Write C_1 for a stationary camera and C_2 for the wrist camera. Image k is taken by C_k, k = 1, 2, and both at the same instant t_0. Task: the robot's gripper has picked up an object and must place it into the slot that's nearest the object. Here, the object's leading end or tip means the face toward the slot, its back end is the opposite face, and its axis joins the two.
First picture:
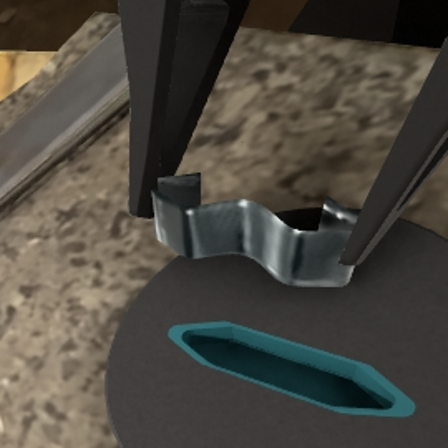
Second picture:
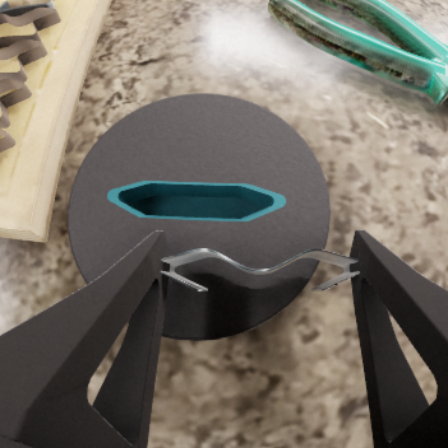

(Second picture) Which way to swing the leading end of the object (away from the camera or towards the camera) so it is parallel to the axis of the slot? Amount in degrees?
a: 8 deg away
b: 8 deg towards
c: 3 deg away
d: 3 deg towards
b

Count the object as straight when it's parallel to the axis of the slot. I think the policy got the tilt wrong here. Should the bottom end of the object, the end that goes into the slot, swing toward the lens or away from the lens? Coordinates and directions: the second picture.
toward

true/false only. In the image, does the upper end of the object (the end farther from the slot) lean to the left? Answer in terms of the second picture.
true

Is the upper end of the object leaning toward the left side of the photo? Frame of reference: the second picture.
Yes

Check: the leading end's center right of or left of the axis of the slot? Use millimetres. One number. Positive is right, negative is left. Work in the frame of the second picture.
18.9

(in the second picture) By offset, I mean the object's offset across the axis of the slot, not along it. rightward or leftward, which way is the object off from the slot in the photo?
rightward

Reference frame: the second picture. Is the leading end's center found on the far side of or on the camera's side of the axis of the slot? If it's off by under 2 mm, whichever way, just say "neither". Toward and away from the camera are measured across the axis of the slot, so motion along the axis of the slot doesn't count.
Camera's side

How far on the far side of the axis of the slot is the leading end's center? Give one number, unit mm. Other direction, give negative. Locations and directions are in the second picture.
-33.1
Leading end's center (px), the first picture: (244, 254)
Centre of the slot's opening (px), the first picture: (279, 364)
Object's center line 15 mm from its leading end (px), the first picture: (247, 221)
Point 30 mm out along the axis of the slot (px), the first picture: (279, 321)
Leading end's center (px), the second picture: (259, 273)
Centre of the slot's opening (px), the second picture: (193, 200)
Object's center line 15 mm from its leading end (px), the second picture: (259, 272)
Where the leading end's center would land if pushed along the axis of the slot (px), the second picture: (258, 276)
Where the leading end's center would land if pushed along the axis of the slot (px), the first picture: (245, 260)

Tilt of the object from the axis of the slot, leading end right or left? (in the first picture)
Left

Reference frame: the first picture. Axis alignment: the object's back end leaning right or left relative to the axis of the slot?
Right
